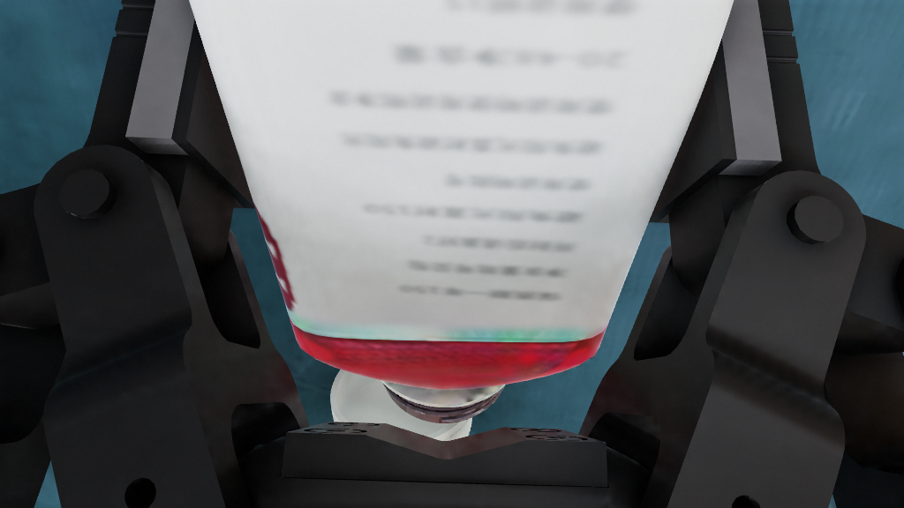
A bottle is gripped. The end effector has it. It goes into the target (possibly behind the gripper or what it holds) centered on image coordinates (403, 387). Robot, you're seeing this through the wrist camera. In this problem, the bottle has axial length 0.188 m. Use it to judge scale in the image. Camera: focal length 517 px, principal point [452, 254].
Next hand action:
Swing the bottle's tail end 14° to the far side, pivoting on its leading end. Move the bottle 11.2 mm left and 0.9 mm to the far side. Then slide it straight in.
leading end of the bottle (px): [443, 366]
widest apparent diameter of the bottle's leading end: 122 px
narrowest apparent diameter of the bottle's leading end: 105 px
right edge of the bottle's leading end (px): [504, 366]
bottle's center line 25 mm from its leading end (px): [445, 310]
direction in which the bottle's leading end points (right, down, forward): [-0.03, 0.71, 0.70]
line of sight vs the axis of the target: 45°
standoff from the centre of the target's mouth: 9.0 mm
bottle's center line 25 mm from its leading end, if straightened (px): [447, 294]
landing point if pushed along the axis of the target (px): [442, 390]
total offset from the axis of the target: 11.2 mm
